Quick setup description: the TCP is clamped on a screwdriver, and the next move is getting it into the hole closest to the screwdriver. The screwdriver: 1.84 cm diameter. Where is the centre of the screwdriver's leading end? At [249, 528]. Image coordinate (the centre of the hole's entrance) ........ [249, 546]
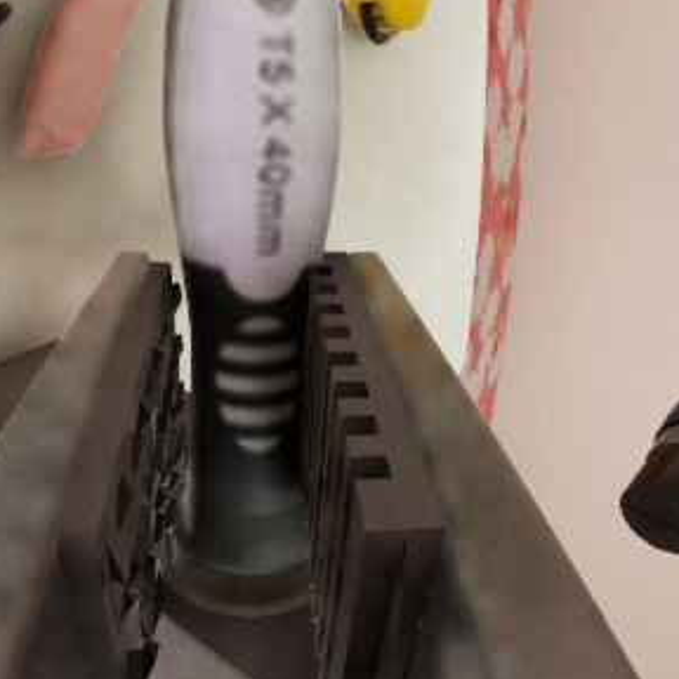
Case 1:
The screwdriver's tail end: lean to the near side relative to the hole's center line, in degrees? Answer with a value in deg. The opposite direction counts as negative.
-1

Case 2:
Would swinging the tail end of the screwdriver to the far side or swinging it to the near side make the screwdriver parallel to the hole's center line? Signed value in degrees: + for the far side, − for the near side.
-1

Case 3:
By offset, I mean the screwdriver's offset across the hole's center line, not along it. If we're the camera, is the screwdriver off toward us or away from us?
toward us

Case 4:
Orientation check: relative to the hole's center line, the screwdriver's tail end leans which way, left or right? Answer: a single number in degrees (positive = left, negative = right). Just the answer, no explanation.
0
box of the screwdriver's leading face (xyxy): [170, 482, 328, 583]
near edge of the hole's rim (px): [249, 605]
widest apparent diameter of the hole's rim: 159 px
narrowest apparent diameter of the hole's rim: 108 px
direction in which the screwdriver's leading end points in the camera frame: [-0.01, 0.95, 0.30]
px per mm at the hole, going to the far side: 5.6
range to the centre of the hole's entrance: 8.7 cm
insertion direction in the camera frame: [-0.01, 0.95, 0.32]
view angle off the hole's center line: 46°
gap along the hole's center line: 5.3 mm
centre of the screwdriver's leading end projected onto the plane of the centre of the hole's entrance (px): [248, 560]
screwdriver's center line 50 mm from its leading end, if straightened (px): [254, 72]
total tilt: 1°
